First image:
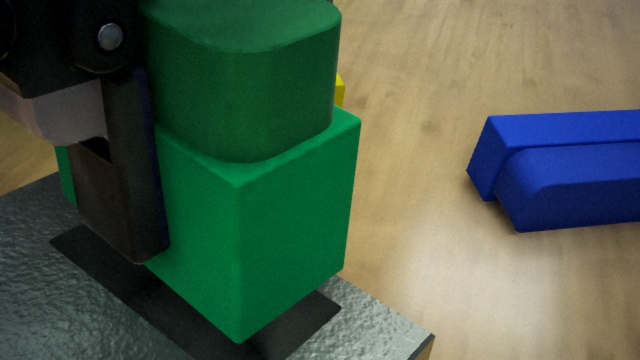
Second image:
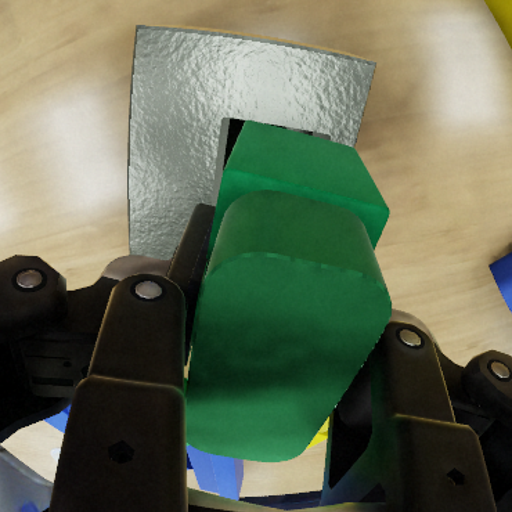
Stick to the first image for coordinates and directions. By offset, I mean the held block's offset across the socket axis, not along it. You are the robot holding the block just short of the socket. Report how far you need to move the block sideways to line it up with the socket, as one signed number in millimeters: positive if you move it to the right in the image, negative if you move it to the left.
-1.5 mm
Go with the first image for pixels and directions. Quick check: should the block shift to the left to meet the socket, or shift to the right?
It should shift to the left.
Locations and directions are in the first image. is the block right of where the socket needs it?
yes
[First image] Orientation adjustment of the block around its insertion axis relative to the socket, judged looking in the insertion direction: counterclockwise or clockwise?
counterclockwise
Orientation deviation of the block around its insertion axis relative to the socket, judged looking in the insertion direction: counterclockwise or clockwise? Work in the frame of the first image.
clockwise
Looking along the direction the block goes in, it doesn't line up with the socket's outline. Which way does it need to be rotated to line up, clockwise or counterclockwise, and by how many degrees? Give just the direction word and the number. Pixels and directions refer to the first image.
counterclockwise 4.1
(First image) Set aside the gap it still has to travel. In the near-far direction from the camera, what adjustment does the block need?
Move it nearer the camera.
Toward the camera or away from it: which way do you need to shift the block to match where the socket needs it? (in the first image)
Toward
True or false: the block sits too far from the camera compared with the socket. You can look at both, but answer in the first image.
True
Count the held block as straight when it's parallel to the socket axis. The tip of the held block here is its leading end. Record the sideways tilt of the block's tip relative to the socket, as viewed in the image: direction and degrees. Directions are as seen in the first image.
Right, 2.1°
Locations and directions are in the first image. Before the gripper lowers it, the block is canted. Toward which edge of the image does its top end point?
Left
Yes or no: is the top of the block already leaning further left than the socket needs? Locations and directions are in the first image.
yes
